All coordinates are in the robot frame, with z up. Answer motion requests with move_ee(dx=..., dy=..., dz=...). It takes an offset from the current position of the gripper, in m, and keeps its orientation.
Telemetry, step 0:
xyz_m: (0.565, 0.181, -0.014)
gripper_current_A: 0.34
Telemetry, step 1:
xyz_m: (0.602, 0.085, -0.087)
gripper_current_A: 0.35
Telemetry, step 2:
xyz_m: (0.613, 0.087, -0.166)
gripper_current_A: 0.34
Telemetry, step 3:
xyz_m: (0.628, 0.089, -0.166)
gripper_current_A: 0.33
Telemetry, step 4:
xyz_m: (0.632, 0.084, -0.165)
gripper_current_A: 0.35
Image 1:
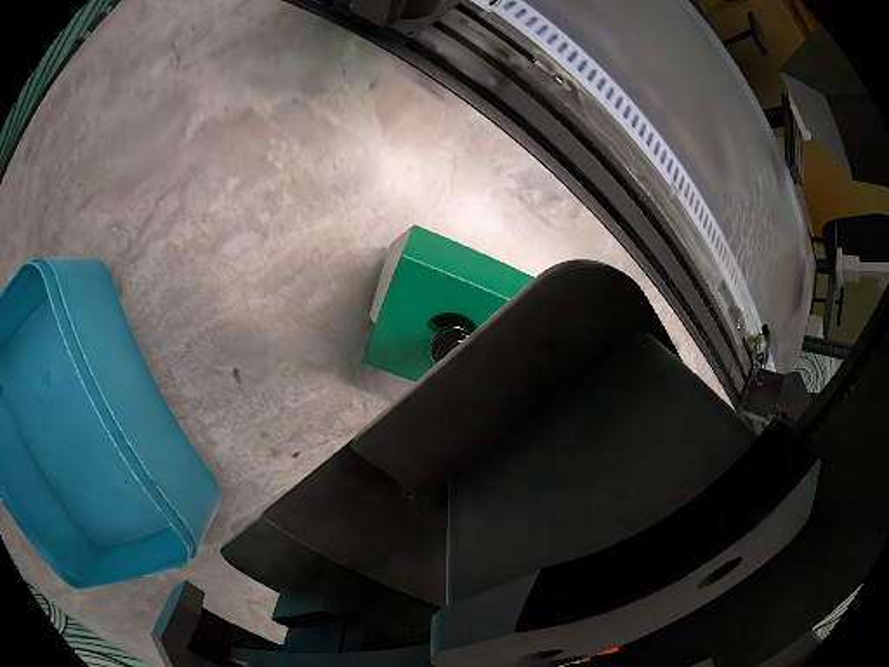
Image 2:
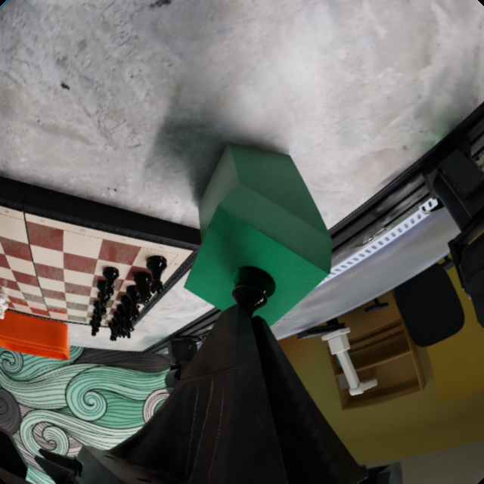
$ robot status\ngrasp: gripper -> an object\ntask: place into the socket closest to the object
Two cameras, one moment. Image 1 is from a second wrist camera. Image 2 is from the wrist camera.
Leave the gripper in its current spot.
move_ee(dx=0.000, dy=0.000, dz=0.000)
